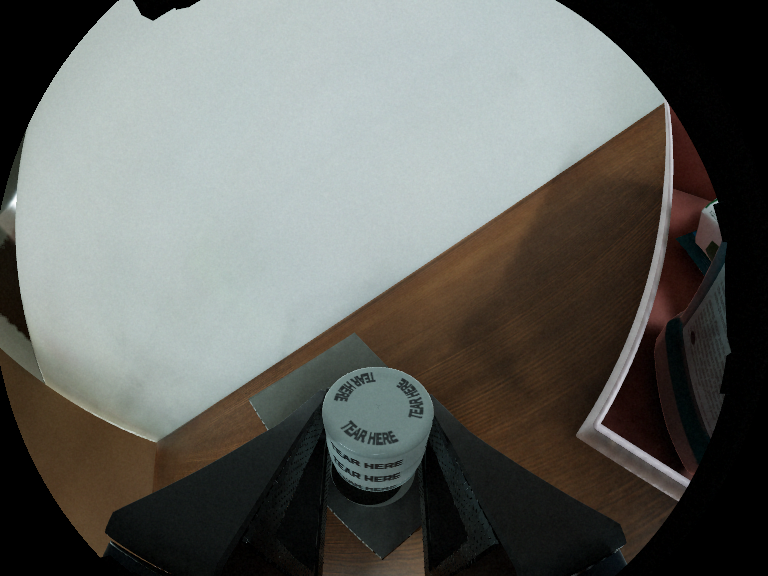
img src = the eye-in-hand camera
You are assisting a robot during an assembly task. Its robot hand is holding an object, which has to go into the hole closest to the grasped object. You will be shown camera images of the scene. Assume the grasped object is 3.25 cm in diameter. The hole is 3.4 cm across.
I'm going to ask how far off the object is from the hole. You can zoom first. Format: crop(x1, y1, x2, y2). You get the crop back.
crop(290, 360, 460, 530)
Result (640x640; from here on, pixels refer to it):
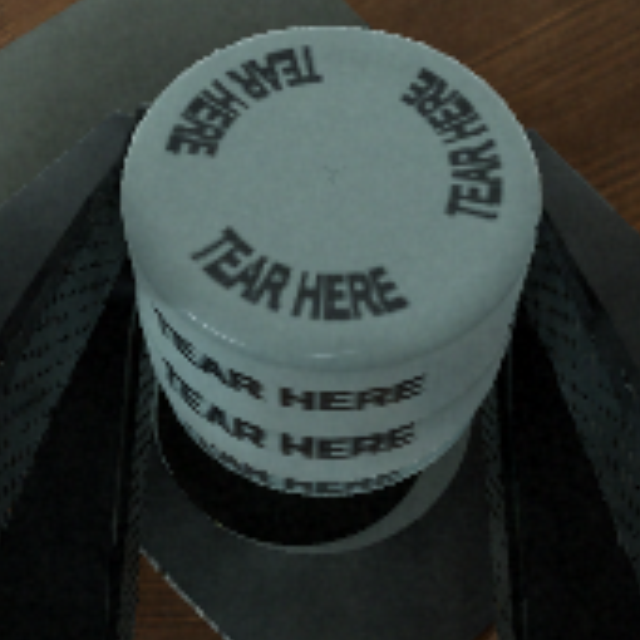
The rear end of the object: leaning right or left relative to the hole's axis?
Left
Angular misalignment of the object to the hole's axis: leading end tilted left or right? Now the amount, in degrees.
Right, 6 deg
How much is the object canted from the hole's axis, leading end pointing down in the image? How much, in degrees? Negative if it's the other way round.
15
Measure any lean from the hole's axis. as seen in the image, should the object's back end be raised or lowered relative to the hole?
it should be lowered.
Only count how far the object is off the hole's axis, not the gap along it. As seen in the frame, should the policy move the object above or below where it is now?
Below
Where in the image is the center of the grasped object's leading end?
x=324, y=349
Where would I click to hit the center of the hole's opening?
x=313, y=402
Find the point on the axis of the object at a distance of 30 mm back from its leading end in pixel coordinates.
x=331, y=189
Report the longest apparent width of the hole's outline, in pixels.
322 px
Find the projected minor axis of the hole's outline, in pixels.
297 px
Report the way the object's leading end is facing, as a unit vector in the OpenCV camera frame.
[-0.04, 0.86, 0.51]
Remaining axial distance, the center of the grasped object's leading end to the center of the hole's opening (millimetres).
Unclear when looking along the axis: roughly 3 to 15 mm. A side view would settle it.
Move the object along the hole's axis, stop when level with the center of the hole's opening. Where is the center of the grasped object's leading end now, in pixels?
x=312, y=363
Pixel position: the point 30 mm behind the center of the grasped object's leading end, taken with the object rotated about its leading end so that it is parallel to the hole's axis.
x=375, y=288
